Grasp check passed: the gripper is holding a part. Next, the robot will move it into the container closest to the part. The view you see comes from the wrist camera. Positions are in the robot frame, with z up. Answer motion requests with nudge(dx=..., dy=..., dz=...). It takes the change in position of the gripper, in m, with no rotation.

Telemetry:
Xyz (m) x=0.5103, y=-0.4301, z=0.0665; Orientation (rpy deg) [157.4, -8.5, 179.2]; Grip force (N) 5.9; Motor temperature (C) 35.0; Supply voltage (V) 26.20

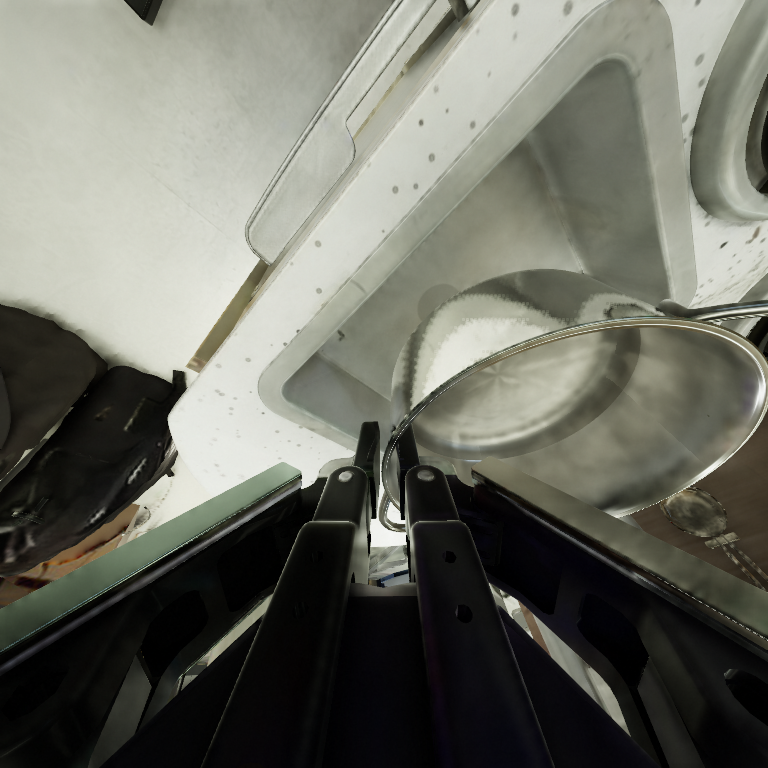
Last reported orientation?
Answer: [157.4, -8.5, 179.2]
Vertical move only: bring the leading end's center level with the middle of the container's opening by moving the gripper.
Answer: nudge(dx=0.0000, dy=0.0000, dz=-0.0332)
